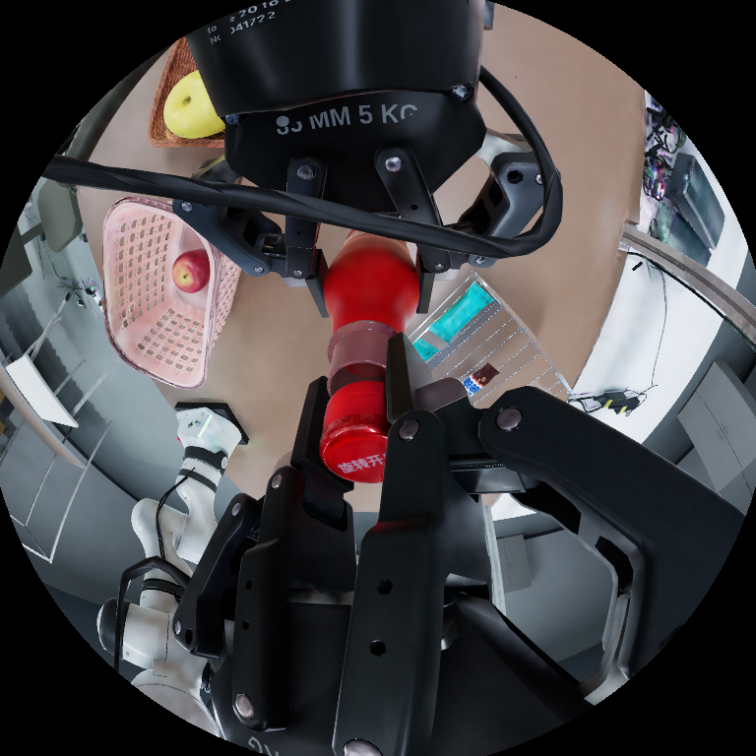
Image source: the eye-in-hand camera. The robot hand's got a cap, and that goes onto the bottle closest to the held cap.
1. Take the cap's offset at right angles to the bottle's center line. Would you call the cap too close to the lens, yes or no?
No

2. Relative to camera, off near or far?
Far

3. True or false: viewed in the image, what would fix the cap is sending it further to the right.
False

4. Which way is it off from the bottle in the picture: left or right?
Right

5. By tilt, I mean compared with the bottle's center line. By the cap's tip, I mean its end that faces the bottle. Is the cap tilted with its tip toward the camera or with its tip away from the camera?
It's tilted 4.6° with its tip away from the camera.

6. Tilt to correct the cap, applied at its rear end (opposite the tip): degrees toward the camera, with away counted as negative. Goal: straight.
-4.6°

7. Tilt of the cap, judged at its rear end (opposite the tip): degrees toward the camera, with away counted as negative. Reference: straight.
4.6°
